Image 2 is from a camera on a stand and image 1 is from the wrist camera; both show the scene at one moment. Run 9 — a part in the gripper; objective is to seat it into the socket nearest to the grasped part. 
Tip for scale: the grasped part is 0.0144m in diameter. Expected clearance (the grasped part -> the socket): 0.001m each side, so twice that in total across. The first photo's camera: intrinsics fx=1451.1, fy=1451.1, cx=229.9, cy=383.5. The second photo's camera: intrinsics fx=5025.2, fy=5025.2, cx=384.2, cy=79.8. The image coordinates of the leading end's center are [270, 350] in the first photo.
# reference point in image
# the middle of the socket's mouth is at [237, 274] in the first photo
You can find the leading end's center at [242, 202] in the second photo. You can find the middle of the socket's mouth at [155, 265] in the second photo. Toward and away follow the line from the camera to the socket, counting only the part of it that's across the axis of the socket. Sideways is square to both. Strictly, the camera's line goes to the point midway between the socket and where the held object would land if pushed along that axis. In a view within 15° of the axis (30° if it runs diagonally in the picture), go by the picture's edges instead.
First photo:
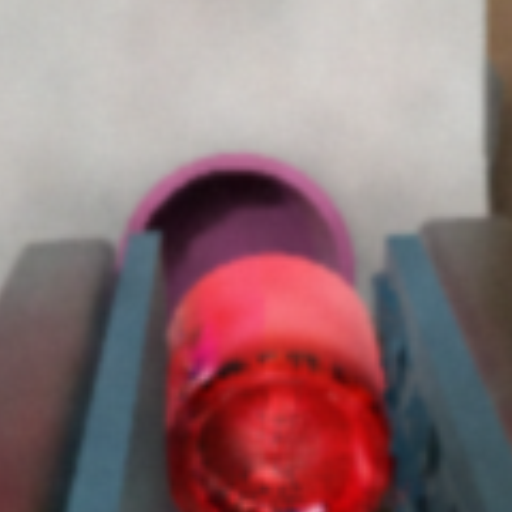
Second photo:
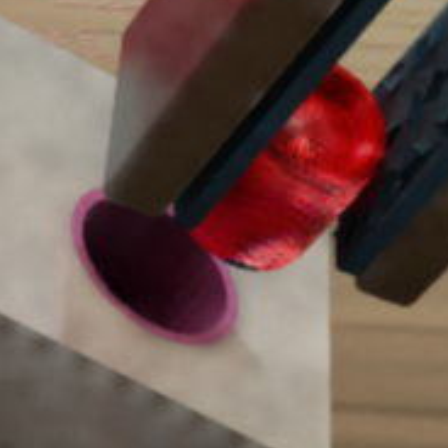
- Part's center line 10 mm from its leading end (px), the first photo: [275, 416]
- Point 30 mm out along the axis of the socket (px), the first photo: [306, 319]
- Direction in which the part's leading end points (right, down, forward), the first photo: [-0.01, -0.43, 0.90]
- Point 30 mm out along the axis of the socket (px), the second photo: [339, 63]
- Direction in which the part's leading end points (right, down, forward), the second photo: [-0.45, 0.48, 0.75]
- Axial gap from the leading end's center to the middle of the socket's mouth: 14 mm
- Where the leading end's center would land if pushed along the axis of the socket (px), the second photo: [157, 295]
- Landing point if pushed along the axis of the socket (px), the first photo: [242, 326]
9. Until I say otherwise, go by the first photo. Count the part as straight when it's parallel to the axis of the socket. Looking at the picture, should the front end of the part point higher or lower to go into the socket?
lower
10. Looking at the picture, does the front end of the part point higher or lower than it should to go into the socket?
higher
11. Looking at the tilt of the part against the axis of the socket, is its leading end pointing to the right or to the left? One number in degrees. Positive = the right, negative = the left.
7
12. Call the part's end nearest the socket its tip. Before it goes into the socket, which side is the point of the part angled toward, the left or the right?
It's angled toward the right.
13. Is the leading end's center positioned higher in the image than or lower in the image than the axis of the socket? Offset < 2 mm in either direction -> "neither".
Lower
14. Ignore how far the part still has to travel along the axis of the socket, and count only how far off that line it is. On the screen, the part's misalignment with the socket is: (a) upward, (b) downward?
(b) downward
